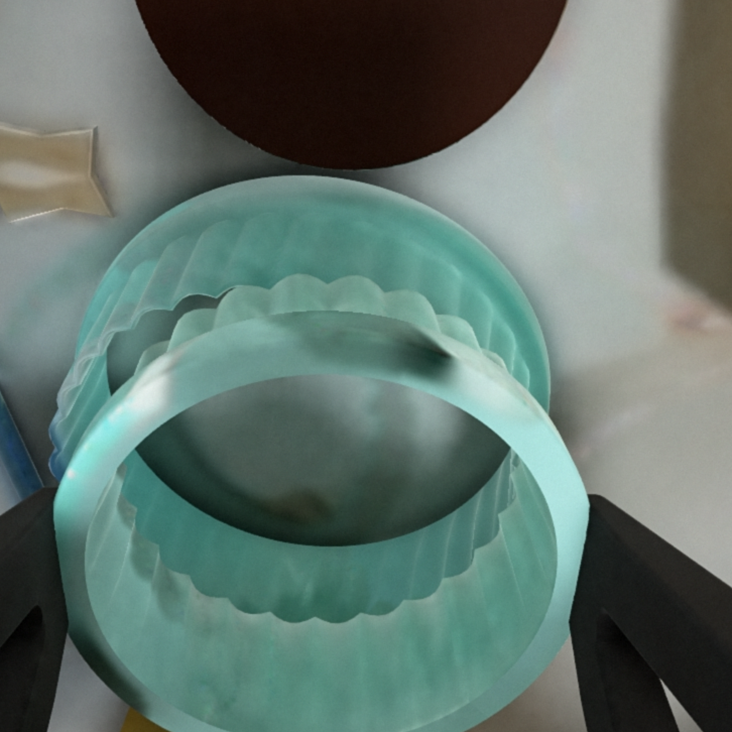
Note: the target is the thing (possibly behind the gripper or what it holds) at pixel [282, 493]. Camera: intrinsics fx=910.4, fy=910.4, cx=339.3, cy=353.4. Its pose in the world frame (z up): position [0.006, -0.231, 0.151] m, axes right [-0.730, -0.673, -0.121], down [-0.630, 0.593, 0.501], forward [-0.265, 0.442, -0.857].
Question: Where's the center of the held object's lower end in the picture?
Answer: (320, 469)
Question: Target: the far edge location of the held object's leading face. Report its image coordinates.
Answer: (281, 625)
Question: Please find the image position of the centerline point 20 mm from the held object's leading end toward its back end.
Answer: (322, 559)
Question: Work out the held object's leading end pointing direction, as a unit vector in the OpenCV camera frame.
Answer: [-0.03, -0.47, 0.88]
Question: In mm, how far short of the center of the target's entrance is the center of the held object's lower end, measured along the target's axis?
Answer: 12.4 mm
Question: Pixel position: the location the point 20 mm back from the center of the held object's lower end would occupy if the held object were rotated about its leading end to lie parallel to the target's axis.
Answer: (299, 563)
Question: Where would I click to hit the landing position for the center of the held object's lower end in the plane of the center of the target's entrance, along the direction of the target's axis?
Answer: (331, 421)
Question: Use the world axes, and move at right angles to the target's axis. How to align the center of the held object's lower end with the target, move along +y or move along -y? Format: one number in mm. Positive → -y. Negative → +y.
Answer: -16.9
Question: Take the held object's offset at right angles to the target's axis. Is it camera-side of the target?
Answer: Yes.
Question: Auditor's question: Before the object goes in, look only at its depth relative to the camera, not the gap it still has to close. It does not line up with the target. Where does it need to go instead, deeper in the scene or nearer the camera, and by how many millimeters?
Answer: Deeper in the scene, 16.8 mm
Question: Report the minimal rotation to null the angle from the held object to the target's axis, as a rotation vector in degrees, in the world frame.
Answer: [-8, 5, 0]
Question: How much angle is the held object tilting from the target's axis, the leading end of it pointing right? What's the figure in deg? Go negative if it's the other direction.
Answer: -7.8
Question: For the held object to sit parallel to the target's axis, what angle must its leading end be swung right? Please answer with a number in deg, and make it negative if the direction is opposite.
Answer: 7.8
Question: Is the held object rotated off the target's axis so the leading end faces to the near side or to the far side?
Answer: far side
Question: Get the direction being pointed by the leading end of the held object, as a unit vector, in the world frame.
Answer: [0.08, 0.13, -0.99]
